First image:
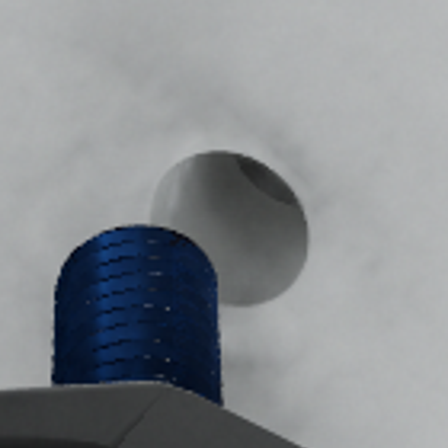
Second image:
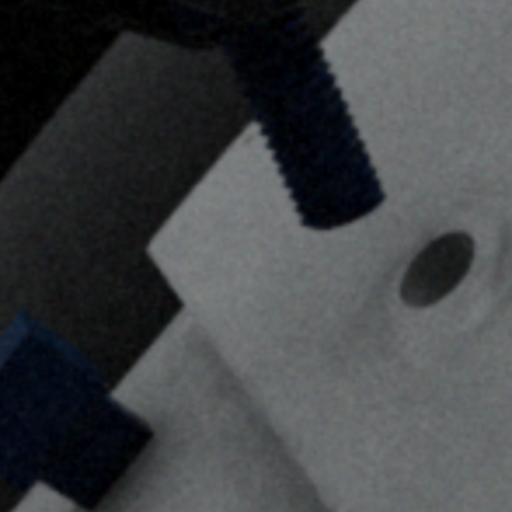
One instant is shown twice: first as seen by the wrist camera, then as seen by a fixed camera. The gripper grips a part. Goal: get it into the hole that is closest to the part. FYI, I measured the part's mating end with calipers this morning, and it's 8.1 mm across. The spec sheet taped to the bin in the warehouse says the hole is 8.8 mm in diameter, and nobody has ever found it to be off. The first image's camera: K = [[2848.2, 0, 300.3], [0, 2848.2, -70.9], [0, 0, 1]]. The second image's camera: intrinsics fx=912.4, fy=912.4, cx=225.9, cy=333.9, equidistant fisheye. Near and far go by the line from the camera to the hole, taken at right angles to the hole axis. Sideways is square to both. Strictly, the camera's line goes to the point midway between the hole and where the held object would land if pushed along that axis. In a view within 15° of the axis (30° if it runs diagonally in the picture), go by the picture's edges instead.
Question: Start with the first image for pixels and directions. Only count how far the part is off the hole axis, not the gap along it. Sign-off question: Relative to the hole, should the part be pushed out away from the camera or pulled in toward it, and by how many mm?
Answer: Out away from the camera, 0.6 mm
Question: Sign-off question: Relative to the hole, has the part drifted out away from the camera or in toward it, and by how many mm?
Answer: In toward the camera, 0.6 mm
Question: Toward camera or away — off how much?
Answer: 0.6 mm toward the camera.
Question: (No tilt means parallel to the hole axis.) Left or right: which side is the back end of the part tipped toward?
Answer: Right
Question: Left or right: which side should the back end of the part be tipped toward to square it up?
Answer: Left
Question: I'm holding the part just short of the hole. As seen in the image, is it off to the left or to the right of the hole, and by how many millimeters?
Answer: To the left, 1.9 mm
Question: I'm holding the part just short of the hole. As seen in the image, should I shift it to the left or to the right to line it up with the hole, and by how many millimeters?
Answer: To the right, 1.9 mm
